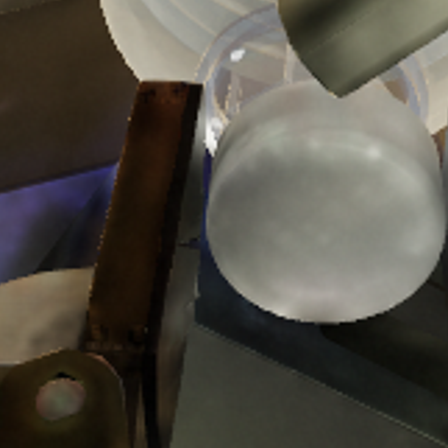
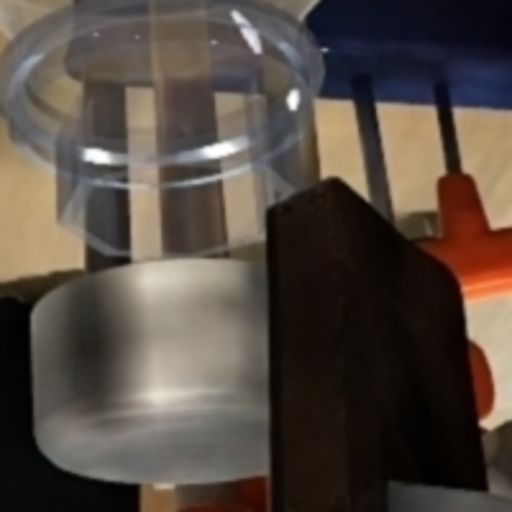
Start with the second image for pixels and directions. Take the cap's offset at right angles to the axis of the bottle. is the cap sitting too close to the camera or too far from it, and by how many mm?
too far from the camera, 4 mm
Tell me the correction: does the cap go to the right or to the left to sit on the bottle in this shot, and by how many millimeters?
To the right, 1 millimeter
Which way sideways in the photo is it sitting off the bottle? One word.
left
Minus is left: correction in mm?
1 mm
